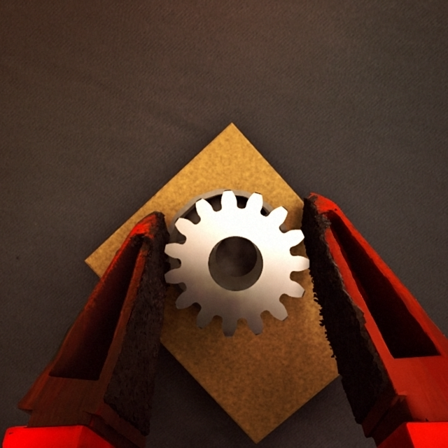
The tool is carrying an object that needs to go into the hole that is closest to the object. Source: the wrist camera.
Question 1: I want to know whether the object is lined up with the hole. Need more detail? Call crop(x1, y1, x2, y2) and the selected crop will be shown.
crop(80, 120, 350, 390)
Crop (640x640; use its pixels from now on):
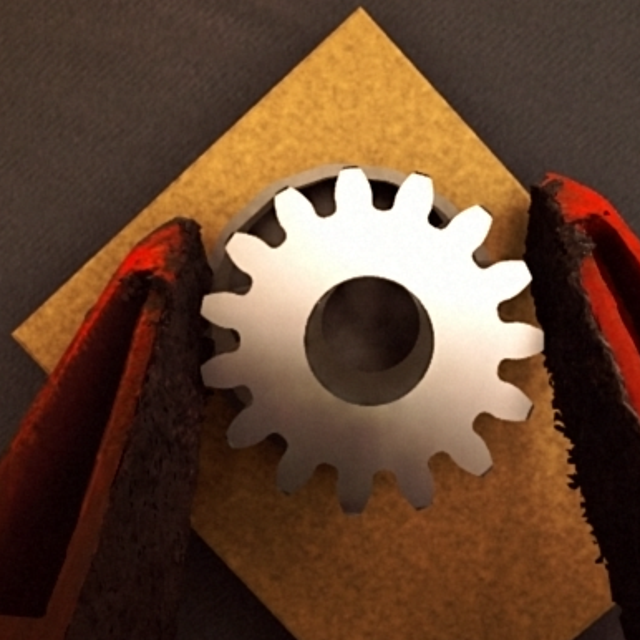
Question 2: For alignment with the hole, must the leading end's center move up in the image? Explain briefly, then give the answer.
Leading end at (370, 322), hole at (347, 315)
Gap along the axis ≈ 2.1 mm
Pushed straight in, it lands at (370, 320)
Its miss has a component of 5.0 px down in the image
Scale that way ≈ 6.33 px/mm
Offset = 5.0 / 6.33 = 0.8 mm
Answer: yes
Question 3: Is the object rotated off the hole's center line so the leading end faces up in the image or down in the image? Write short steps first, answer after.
Leading end at (370, 322)
20 mm back along its center line: (369, 336)
If it were straight, that would be at (371, 349)
The difference has a component of 13.6 px up in the image
At about 7.75 px/mm, that's 13.6 / 7.75 = 1.8 mm
Its rear end leans asin(1.8 / 20) = 5° that way, so its leading end points down in the image
Answer: down
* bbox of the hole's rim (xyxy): [211, 176, 487, 450]
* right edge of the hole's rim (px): (488, 316)
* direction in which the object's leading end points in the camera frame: [0.05, 0.01, 1.00]
